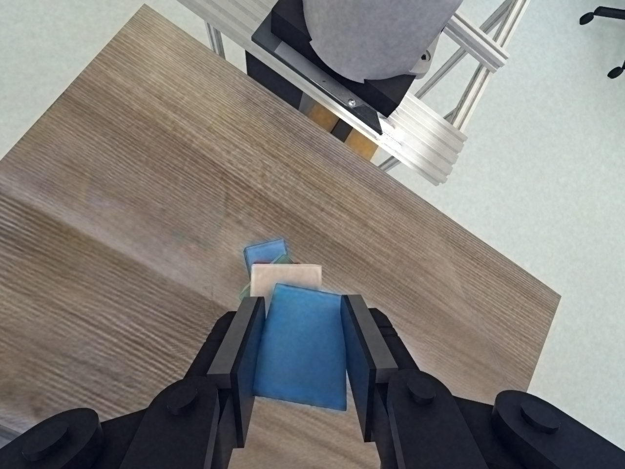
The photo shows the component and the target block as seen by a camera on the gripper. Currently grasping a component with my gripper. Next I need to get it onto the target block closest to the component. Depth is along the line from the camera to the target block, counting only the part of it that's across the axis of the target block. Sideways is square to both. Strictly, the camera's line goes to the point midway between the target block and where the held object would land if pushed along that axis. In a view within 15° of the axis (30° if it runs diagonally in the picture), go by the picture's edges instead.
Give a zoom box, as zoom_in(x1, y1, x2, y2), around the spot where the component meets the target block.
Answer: zoom_in(230, 220, 420, 410)
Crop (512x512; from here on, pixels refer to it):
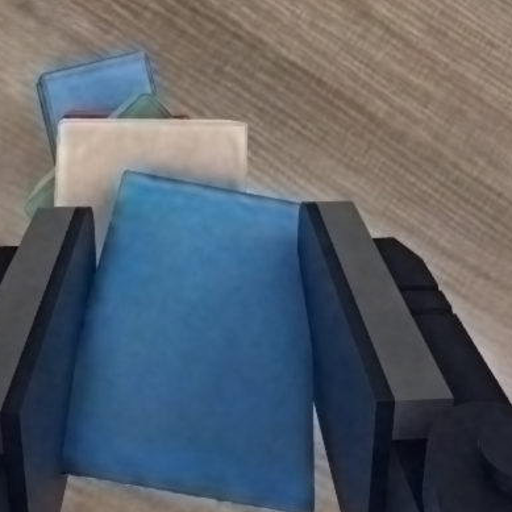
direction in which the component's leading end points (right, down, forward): [-0.05, 0.07, 1.00]
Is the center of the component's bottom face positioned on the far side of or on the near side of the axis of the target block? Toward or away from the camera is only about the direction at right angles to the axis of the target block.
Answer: far side
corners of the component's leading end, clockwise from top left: (124,168), (312,204), (278,391), (86,356)
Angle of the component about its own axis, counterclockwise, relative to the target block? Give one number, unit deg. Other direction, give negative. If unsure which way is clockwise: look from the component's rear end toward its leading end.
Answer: -10
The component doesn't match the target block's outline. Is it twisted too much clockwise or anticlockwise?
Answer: clockwise
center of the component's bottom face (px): (200,279)
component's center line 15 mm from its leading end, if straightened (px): (220,312)
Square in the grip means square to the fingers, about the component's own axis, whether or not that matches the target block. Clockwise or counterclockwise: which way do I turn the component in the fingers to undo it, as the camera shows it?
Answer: counterclockwise
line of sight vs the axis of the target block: 12°
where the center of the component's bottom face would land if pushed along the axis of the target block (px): (196,271)
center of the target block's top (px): (153,213)
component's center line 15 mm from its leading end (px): (202,314)
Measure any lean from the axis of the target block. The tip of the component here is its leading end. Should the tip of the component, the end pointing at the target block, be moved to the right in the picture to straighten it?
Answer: No
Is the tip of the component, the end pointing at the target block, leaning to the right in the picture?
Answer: Yes
